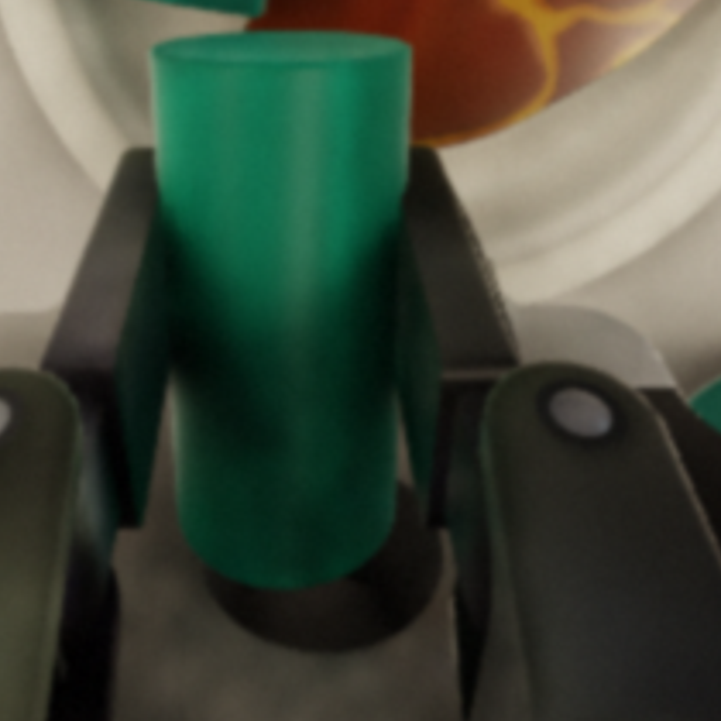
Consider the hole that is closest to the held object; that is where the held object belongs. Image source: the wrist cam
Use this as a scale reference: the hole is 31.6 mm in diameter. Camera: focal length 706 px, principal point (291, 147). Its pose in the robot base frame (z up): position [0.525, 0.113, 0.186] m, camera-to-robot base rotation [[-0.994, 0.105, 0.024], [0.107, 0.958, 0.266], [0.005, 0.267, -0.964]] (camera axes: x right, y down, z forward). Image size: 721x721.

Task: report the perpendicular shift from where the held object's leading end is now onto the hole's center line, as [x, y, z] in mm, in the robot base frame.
[-4.4, 0.5, 1.6]

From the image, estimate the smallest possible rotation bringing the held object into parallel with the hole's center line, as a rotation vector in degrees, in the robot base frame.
[0, 0, 0]

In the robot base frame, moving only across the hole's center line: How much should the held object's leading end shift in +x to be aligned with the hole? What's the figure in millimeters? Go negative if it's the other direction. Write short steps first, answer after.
Move right ≈ 4.4 mm, along [-0.99, 0.11, 0.02]
Move away from the camera ≈ -1.5 mm, along [-0.02, 0.00, -1.00]
x: 4.4 × -0.99 + -1.5 × -0.02 = -4.3 mm
So: -4.3

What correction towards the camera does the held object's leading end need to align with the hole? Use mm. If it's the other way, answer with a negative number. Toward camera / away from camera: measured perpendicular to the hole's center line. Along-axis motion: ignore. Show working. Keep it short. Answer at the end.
Leading end at (286, 498), hole at (320, 537)
Gap along the axis ≈ 4.7 mm
Pushed straight in, it lands at (286, 527)
Its miss has a component of 9.1 px away from the camera
Scale that way ≈ 6.01 px/mm
Offset = 9.1 / 6.01 = 1.5 mm
So: 1.5

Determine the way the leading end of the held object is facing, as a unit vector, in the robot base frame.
[0.10, 1.00, 0.00]

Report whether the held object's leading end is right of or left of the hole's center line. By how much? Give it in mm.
4.4 mm left

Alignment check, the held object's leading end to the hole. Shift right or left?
right
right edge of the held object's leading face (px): (394, 499)
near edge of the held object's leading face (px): (283, 592)
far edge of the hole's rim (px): (318, 454)
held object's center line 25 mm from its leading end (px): (284, 327)
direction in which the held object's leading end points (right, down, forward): [0.01, 0.96, 0.27]
